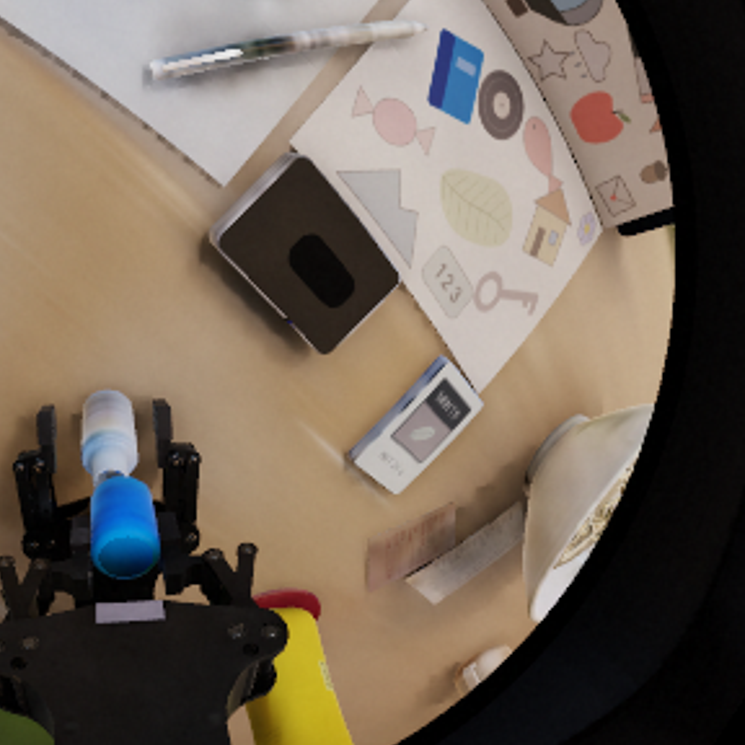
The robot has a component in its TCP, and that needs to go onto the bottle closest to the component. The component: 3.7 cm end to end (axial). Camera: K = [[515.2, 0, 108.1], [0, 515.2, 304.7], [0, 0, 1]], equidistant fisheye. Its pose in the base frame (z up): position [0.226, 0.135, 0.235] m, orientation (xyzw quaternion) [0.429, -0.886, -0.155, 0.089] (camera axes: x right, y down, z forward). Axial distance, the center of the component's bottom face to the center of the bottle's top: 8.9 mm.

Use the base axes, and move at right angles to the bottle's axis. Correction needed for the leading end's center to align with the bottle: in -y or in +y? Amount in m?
+y, 0.0010 m
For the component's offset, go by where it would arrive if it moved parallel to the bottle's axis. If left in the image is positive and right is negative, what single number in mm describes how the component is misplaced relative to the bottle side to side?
-4.3 mm
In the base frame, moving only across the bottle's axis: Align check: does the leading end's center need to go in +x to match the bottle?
yes
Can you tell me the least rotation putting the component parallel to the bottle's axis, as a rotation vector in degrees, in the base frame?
[-5, -7, 0]
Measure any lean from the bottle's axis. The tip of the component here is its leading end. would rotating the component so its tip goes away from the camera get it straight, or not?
no
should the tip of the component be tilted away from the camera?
no
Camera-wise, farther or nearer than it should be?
Farther
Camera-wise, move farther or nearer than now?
Nearer
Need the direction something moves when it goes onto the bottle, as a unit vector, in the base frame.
[0.00, 0.00, -1.00]
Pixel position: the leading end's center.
(121, 501)
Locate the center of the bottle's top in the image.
(110, 481)
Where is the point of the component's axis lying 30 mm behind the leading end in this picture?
(125, 545)
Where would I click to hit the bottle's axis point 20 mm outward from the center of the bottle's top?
(112, 512)
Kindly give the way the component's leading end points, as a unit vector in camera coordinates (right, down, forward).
[-0.02, -0.21, 0.98]
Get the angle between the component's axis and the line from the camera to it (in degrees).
34.3°
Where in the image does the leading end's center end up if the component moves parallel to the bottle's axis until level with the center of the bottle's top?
(120, 488)
